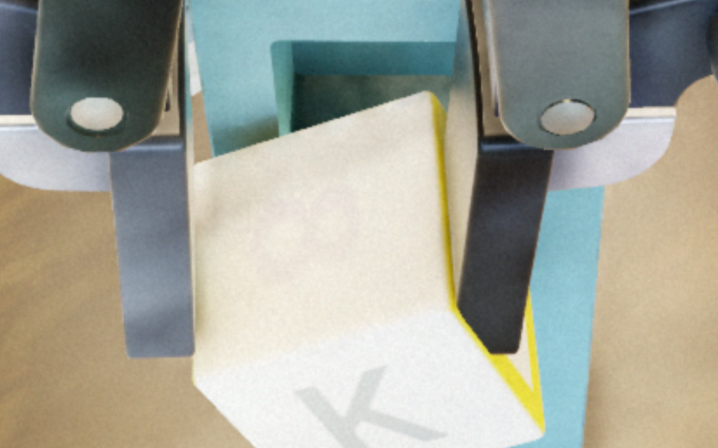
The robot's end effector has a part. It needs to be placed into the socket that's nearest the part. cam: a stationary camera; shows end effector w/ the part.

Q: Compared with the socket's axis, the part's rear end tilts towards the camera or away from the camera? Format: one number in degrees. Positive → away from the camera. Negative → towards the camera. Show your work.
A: Leading end at (360, 193)
20 mm back along its center line: (369, 340)
If it were straight, that would be at (353, 345)
The difference has a component of 5.2 px towards the camera
At about 4.62 px/mm, that's 5.2 / 4.62 = 1.1 mm
Its rear end leans asin(1.1 / 20) = 3° that way, so its leading end points away from the camera
So: -3
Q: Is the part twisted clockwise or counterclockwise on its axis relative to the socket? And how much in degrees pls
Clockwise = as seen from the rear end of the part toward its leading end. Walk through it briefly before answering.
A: Across its leading end, its midline runs from (244, 229) to (480, 156)
Matched to the socket, that would run from (231, 201) to (489, 185)
So it's rolled about 22° counterclockwise
So: 22° counterclockwise
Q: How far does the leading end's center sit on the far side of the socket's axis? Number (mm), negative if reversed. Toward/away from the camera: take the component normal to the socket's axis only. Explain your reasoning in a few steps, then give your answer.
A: Leading end at (360, 193), socket at (413, 122)
Gap along the axis ≈ 3.9 mm
Pushed straight in, it lands at (362, 165)
Its miss has a component of 44.9 px away from the camera
Scale that way ≈ 5.07 px/mm
Offset = 44.9 / 5.07 = 8.9 mm
So: +8.9
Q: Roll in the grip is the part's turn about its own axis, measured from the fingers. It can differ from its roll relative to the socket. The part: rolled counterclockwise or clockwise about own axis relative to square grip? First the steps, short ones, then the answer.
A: Across its leading end, its midline runs from (244, 229) to (480, 156)
Square in the fingers, that would run from (231, 195) to (489, 191)
So it's rolled about 26° counterclockwise
So: counterclockwise
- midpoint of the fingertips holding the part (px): (319, 281)
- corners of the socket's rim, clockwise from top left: (268, 40), (554, 42), (546, 197), (286, 195)
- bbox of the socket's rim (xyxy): [268, 40, 554, 197]
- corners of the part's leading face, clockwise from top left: (187, 161), (431, 84), (525, 223), (297, 291)
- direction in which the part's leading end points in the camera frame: [-0.06, -0.79, 0.61]
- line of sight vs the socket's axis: 54°
